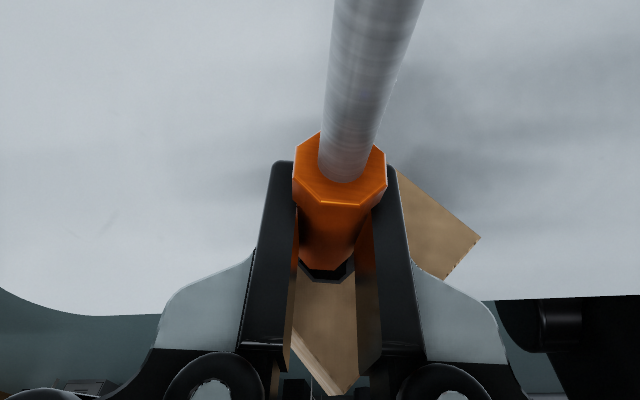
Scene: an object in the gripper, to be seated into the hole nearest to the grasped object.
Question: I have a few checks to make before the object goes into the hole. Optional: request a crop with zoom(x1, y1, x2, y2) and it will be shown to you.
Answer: zoom(150, 70, 420, 340)
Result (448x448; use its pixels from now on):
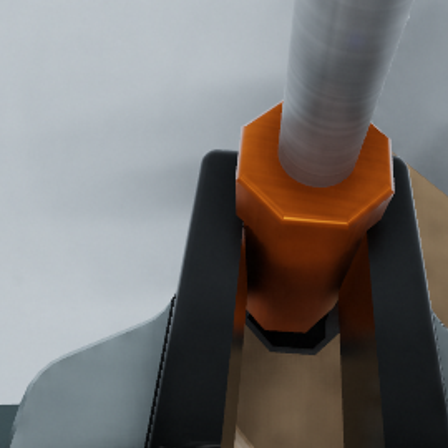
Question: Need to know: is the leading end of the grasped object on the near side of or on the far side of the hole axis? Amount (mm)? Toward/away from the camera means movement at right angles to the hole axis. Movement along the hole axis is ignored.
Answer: Near side, 1.9 mm
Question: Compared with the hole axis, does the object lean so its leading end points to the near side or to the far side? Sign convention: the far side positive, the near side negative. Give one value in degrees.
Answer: 6
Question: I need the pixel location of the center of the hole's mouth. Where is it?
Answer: (294, 303)
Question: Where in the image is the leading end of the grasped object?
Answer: (286, 286)
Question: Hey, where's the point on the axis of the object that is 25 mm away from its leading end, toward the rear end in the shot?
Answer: (301, 220)
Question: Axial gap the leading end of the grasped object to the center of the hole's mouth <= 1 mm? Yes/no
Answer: No
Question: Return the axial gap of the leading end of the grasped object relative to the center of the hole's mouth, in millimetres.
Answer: 9.9 mm
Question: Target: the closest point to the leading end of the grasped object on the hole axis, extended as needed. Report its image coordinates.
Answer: (300, 280)
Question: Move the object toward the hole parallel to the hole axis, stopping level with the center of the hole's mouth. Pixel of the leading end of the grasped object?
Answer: (281, 309)
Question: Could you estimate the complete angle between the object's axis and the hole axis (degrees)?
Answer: 6°
